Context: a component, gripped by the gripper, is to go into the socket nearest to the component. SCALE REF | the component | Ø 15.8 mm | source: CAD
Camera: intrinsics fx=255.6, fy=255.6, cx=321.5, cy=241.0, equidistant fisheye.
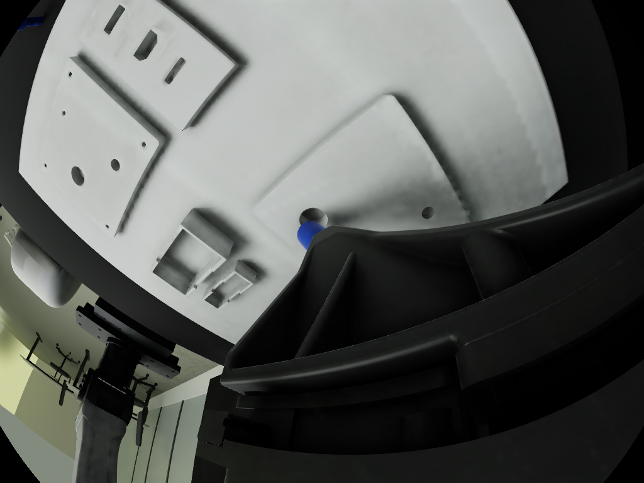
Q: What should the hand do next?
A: Tilt the component's tail end 19° to the left and 18° away from the viewer, pivoting on its leading end. Move the component 1.7 mm to the right and 1.6 mm toward the viewer. Then push it straight in.
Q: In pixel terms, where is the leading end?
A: (310, 233)
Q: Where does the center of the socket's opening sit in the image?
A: (313, 220)
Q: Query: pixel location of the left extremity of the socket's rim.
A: (299, 219)
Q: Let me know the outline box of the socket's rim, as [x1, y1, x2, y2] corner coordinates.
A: [299, 208, 327, 231]
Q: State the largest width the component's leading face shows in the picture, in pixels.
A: 27
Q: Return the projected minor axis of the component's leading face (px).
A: 25
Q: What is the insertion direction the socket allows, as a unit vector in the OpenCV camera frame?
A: [-0.01, -0.60, 0.80]
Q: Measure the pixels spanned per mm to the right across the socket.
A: 1.6
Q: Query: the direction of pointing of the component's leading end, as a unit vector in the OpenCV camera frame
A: [-0.35, -0.31, 0.88]
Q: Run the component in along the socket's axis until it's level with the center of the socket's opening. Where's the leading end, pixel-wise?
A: (310, 222)
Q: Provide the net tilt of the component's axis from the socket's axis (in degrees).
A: 26
